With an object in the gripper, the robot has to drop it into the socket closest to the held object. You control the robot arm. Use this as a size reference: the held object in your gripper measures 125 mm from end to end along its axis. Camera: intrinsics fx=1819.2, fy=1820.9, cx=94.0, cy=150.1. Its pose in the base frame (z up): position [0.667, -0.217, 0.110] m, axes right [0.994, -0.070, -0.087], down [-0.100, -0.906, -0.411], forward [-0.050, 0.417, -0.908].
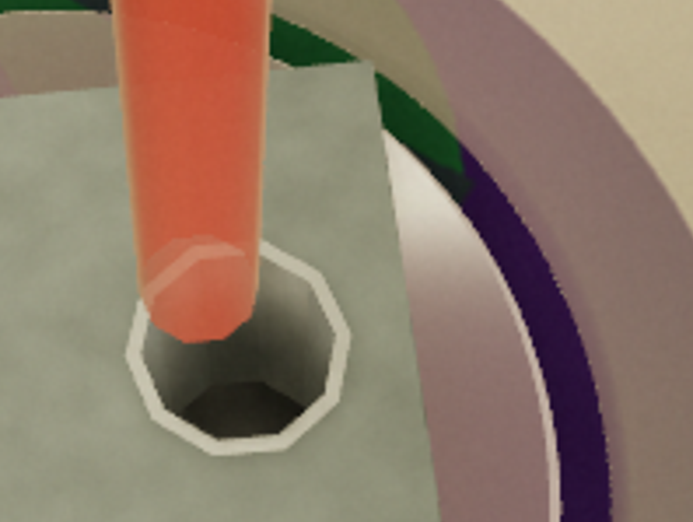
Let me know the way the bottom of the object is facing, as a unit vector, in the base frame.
[-0.03, -0.07, -1.00]

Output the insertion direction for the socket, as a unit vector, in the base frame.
[0.00, 0.00, -1.00]

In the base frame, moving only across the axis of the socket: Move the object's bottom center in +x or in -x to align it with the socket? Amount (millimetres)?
+x, 1.7 mm

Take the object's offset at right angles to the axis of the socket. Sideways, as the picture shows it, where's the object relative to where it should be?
Too far left

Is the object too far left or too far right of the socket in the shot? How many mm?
Left, 1.7 mm

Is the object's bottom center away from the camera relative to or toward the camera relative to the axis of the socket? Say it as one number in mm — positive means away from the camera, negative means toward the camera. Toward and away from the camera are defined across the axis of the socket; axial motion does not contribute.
0.3

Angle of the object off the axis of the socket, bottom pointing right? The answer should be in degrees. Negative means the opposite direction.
-2

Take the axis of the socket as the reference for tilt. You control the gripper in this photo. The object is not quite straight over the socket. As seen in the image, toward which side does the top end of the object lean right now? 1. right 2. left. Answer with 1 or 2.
1

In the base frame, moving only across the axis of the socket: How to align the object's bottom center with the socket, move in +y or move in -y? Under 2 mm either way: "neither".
neither

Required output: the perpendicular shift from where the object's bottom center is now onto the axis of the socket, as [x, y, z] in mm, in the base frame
[1.7, -0.4, 0.0]

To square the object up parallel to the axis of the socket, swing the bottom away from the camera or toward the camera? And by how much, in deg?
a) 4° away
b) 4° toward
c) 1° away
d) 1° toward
a

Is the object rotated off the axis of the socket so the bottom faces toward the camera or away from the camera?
Toward

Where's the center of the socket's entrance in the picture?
(237, 345)

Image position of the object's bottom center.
(198, 287)

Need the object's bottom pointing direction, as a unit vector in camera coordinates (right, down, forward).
[0.06, 0.48, 0.88]

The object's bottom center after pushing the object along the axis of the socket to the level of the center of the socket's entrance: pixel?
(203, 341)

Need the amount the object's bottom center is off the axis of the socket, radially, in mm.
1.7 mm
